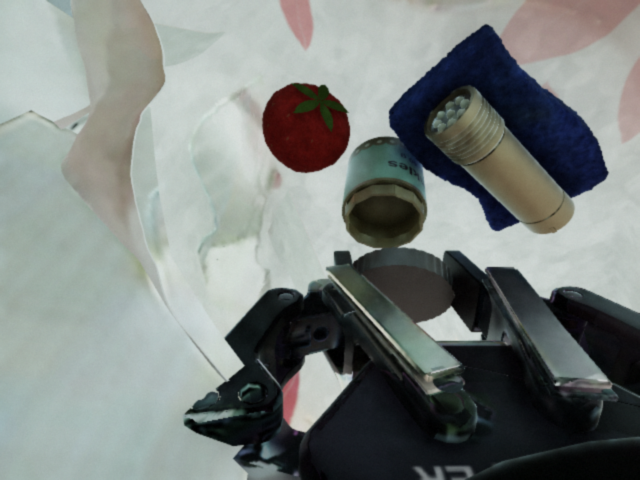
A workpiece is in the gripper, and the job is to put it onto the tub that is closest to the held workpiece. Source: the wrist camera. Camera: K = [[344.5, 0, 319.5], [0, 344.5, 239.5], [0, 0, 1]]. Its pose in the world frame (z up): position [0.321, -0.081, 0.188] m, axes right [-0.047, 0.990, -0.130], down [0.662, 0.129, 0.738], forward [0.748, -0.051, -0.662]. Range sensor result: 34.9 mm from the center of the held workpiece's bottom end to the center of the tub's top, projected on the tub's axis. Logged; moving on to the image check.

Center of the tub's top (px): (383, 223)
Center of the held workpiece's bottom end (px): (397, 280)
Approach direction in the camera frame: [0.13, -0.74, 0.66]
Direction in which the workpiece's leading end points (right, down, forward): [0.14, -0.74, 0.66]
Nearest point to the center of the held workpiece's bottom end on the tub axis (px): (382, 275)
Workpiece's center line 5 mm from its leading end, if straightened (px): (398, 289)
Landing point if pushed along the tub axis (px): (396, 227)
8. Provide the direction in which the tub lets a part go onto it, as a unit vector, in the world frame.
[0.00, 0.00, -1.00]
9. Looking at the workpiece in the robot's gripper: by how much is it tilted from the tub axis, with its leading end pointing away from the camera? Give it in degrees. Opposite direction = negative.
0
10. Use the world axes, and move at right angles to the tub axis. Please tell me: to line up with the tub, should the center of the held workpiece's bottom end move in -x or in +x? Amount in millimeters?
2.0 mm -x
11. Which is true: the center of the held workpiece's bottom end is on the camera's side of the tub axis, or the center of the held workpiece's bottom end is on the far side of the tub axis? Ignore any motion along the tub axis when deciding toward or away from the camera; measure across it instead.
Far side
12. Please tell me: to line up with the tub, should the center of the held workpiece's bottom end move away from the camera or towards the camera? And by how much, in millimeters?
3.5 mm towards
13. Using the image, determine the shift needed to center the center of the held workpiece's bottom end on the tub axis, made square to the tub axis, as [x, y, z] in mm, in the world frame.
[-2.0, -7.5, 0.0]
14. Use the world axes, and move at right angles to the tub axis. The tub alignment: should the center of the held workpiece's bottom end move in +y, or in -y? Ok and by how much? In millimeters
7.5 mm -y
